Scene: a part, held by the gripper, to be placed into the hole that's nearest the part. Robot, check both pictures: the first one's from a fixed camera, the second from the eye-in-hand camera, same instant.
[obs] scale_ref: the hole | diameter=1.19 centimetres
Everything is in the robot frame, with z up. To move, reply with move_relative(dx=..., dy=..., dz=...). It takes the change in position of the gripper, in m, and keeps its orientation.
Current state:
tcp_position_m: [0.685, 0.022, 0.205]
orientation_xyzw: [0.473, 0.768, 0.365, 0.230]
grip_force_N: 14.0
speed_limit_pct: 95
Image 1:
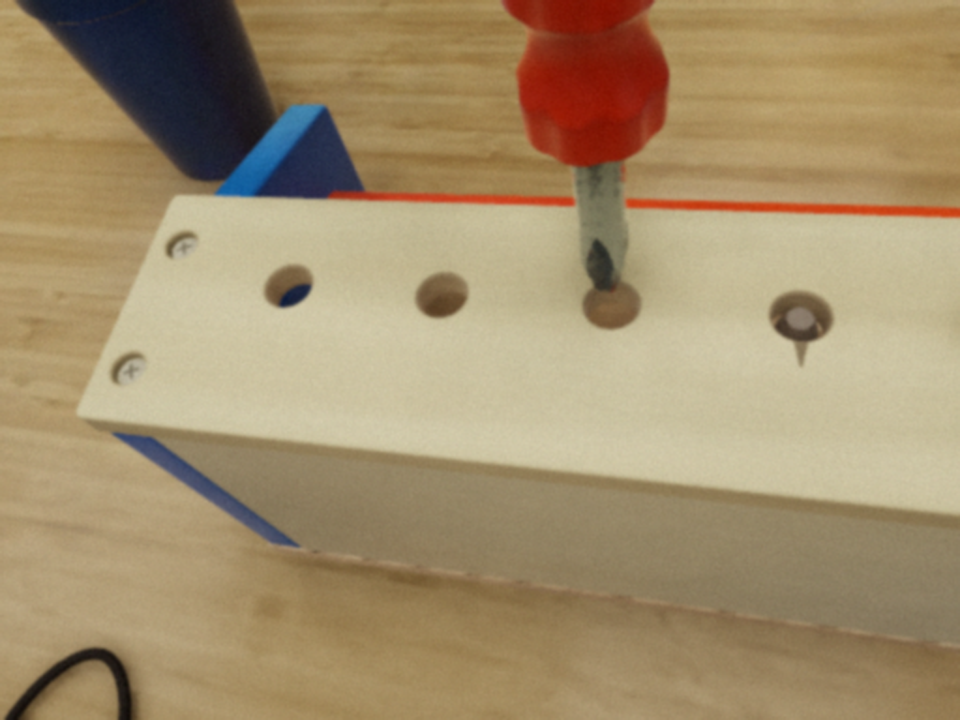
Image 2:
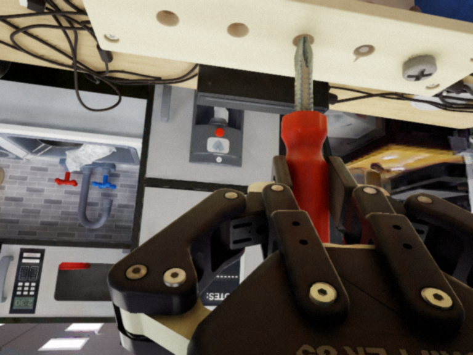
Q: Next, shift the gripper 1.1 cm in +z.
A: move_relative(dx=0.000, dy=0.000, dz=0.011)
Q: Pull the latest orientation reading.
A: [0.473, 0.768, 0.365, 0.230]
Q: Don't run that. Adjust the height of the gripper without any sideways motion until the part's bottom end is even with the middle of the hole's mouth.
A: move_relative(dx=0.000, dy=0.000, dz=-0.001)
